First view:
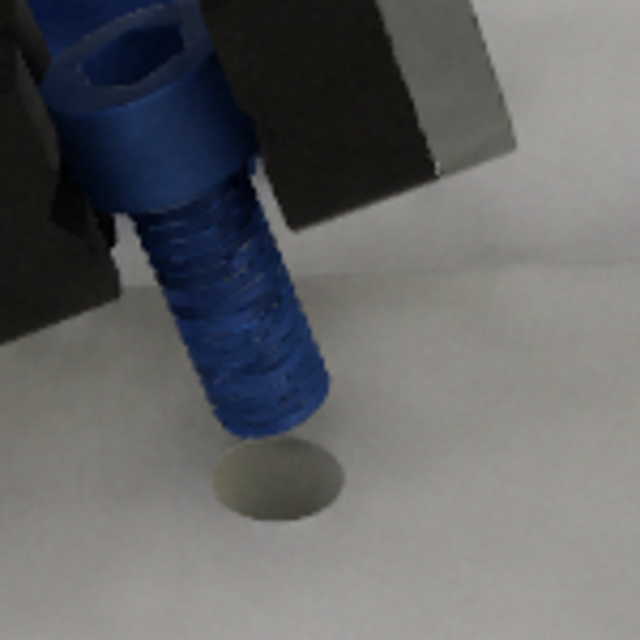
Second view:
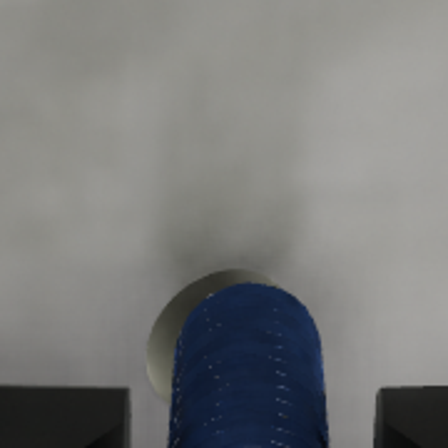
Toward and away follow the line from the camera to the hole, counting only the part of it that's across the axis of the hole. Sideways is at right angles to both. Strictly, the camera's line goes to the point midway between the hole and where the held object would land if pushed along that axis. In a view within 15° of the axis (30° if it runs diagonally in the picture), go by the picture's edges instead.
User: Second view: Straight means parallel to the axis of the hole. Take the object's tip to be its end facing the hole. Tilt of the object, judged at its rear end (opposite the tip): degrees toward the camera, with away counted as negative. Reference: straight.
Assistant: 14°

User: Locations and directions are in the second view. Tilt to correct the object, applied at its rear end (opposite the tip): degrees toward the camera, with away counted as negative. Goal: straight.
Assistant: -14°

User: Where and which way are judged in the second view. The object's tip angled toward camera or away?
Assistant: away

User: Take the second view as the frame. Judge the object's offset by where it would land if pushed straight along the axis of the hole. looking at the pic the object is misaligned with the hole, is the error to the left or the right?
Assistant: to the right

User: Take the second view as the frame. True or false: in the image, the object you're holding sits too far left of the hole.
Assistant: False

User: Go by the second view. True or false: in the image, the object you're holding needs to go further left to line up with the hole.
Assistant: True

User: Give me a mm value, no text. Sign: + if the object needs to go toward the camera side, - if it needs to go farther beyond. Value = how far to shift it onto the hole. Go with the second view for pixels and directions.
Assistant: -2

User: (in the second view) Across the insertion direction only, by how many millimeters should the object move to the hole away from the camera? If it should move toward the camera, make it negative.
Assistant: +2 mm

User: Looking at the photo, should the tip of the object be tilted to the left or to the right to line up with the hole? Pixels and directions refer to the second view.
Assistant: To the left.

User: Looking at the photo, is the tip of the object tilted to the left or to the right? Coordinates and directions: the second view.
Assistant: To the right.

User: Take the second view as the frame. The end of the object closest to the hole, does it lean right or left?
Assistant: It leans right.
